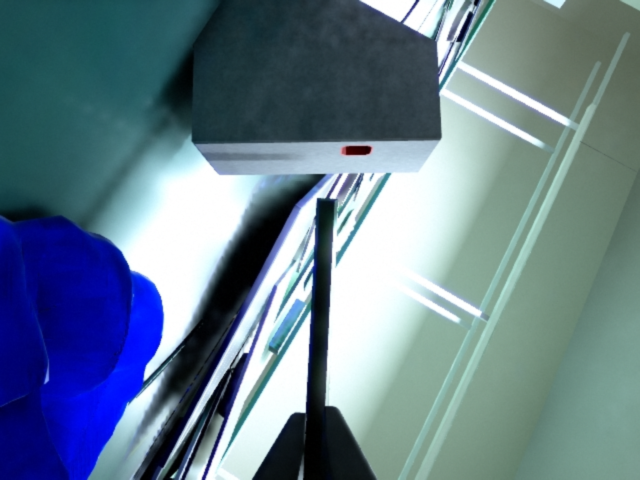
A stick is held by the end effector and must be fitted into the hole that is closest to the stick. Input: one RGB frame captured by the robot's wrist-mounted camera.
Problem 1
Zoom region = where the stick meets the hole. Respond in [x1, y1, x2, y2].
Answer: [200, 40, 440, 280]
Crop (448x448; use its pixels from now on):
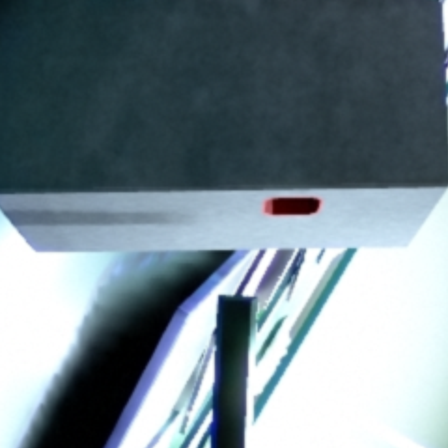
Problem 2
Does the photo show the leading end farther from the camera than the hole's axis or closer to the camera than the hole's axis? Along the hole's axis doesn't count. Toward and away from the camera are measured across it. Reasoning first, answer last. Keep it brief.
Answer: Leading end at (238, 298), hole at (292, 206)
Gap along the axis ≈ 11.1 mm
Pushed straight in, it lands at (237, 217)
Its miss has a component of 9.0 px farther from the camera
Scale that way ≈ 2.43 px/mm
Offset = 9.0 / 2.43 = 3.7 mm
=> Farther
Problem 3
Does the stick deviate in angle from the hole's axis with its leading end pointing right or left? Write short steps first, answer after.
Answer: Leading end at (238, 298)
10 mm back along its center line: (234, 373)
If it were straight, that would be at (239, 374)
The difference has a component of 4.7 px left
At about 7.72 px/mm, that's 4.7 / 7.72 = 0.6 mm
Its rear end leans asin(0.6 / 10) = 3° that way, so its leading end points right
=> Right
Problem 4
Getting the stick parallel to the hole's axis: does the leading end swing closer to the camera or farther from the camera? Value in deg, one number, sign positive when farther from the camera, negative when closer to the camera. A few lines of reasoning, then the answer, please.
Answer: If it were straight, the stick would be seen about 77° from end-on
It's seen about 77° from end-on
Its rear end leans 77 - 77 = 0°
=> 0
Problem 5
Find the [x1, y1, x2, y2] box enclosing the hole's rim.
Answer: [264, 197, 320, 215]
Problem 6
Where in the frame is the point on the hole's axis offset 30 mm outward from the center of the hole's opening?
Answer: (297, 440)
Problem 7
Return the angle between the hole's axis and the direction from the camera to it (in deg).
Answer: 71
